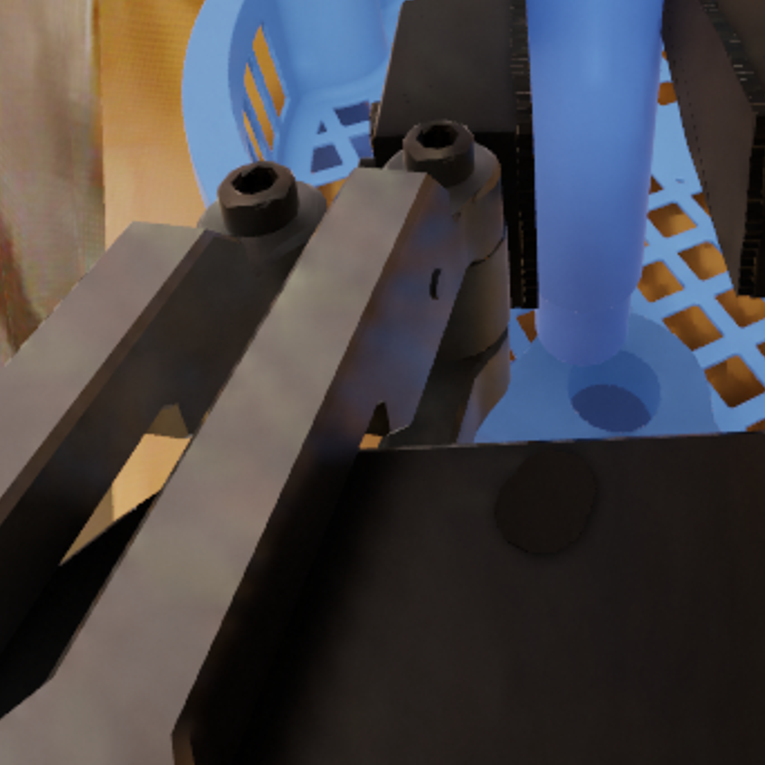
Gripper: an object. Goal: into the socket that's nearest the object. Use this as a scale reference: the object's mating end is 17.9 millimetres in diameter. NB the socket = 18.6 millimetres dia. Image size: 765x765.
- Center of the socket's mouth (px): (613, 388)
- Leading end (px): (581, 326)
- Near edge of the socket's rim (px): (608, 431)
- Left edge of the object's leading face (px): (536, 319)
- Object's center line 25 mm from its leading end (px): (584, 244)
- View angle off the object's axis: 33°
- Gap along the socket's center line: 14.7 mm
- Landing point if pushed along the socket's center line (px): (576, 373)
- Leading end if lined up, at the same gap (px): (621, 340)
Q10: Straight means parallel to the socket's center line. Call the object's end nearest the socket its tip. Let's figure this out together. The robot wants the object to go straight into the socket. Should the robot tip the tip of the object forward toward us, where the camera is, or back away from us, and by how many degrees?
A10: Forward toward us, 6 degrees.
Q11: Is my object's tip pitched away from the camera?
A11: Yes.
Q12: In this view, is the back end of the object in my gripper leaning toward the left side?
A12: Yes
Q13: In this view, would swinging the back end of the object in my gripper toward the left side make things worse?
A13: Yes
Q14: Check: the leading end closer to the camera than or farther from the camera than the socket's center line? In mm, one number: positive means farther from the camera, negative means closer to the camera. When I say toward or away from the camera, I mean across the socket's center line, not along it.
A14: 1.8
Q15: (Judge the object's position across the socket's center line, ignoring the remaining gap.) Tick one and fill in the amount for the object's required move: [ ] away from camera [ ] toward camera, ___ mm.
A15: Toward camera, 1.8 mm
